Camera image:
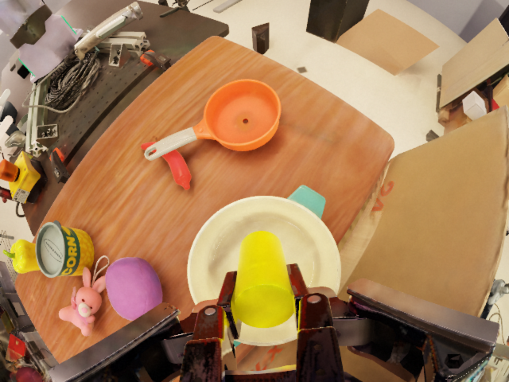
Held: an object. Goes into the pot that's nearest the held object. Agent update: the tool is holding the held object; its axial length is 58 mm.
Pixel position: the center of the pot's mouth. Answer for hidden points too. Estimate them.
(264, 273)
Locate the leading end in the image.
(261, 249)
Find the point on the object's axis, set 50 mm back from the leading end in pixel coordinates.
(263, 297)
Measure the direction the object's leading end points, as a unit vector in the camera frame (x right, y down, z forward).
[0.00, -0.24, 0.97]
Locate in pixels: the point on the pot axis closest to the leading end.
(264, 276)
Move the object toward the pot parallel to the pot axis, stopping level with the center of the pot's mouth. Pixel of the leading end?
(261, 250)
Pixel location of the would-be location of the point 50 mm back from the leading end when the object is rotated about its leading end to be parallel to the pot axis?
(260, 249)
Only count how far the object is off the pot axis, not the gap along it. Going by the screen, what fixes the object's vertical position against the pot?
Bring it lower
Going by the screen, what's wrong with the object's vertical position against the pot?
It's high
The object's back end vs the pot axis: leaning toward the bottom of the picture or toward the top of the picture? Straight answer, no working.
Down
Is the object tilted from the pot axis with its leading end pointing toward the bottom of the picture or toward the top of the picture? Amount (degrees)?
Up, 29°
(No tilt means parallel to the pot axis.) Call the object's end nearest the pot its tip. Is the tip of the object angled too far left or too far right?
Too far left
